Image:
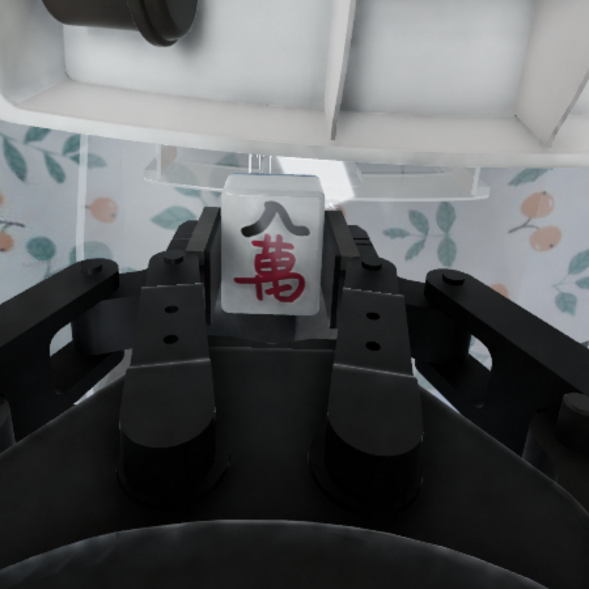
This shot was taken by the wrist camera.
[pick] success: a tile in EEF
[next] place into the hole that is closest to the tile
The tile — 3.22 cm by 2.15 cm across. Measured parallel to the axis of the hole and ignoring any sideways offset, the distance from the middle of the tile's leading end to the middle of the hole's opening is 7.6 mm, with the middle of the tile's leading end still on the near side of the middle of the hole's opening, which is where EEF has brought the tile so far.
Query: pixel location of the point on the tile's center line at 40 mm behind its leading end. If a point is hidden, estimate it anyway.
(273, 190)
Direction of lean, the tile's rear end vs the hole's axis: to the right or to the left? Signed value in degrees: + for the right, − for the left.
-1
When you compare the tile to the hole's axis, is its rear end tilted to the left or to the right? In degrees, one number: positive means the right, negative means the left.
-1
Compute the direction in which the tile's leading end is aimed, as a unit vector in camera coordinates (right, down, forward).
[-0.02, 0.96, 0.27]
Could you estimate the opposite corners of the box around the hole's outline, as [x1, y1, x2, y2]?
[193, 299, 300, 343]
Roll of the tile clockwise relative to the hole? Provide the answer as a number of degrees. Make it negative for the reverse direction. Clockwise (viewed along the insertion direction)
1
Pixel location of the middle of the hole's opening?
(248, 320)
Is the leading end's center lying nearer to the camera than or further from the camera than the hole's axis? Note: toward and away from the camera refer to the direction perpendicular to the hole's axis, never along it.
Further
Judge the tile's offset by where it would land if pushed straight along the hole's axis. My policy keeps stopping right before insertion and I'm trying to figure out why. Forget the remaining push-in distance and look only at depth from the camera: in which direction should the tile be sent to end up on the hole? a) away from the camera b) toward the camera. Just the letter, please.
b
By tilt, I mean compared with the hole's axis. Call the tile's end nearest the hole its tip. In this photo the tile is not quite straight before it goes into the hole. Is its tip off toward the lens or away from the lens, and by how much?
Toward the lens, 2°
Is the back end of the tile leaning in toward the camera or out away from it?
away
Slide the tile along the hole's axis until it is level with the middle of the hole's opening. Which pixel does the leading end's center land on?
(269, 318)
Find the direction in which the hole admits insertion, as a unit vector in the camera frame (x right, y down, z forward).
[-0.04, 0.95, 0.30]
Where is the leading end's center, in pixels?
(270, 299)
